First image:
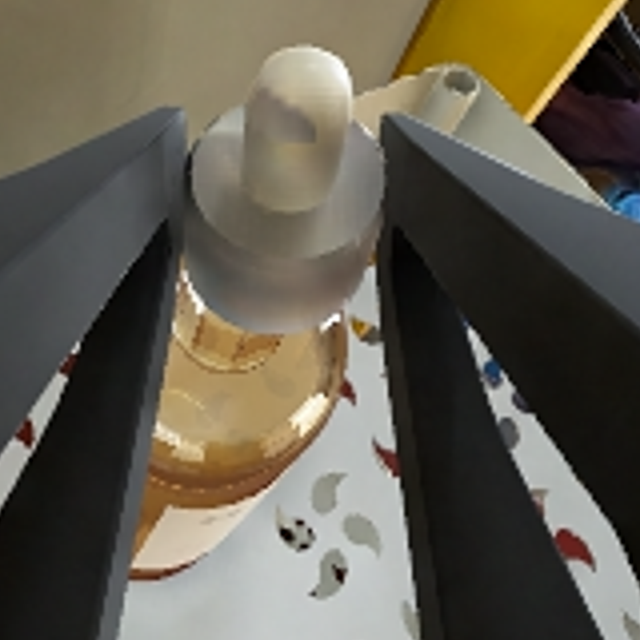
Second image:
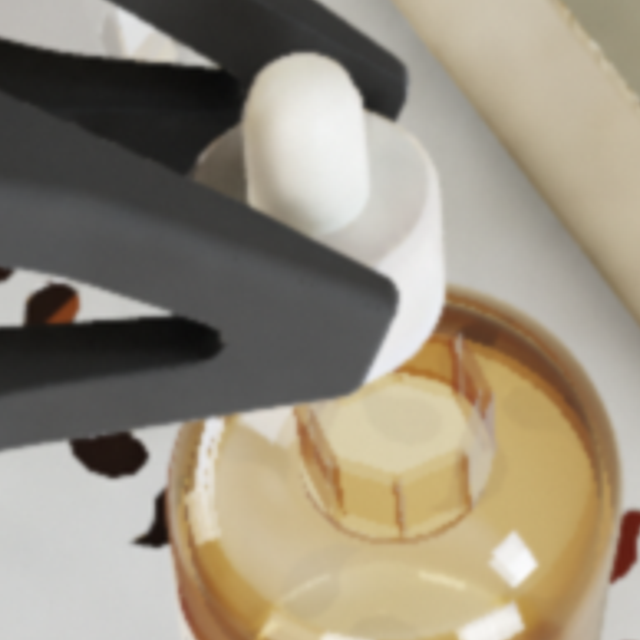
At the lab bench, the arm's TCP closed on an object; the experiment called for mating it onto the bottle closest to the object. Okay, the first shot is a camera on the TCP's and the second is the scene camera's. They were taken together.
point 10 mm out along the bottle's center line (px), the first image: (257, 246)
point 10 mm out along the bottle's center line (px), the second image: (390, 352)
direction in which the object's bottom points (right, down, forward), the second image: [0.00, 0.65, 0.76]
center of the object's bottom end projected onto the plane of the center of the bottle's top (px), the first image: (244, 315)
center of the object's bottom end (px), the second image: (317, 294)

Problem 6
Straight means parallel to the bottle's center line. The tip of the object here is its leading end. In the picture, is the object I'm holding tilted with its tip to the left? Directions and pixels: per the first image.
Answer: No
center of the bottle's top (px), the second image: (394, 398)

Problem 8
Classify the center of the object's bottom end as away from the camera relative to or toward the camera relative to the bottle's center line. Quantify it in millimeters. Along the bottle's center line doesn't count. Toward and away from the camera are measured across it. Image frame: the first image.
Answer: toward, 6 mm

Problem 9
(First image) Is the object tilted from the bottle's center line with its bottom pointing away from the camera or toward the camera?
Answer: away

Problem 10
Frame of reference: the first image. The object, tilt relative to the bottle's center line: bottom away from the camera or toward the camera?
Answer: away
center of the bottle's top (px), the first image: (245, 277)
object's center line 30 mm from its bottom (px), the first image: (281, 99)
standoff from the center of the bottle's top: 22 mm
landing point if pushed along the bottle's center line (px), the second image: (329, 399)
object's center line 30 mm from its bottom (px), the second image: (285, 82)
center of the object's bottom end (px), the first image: (275, 243)

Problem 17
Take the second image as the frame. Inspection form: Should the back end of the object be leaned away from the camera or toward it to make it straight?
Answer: The back end should be leaned 11° toward the camera.

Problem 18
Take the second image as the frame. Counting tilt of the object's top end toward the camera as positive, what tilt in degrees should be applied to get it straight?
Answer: 11°
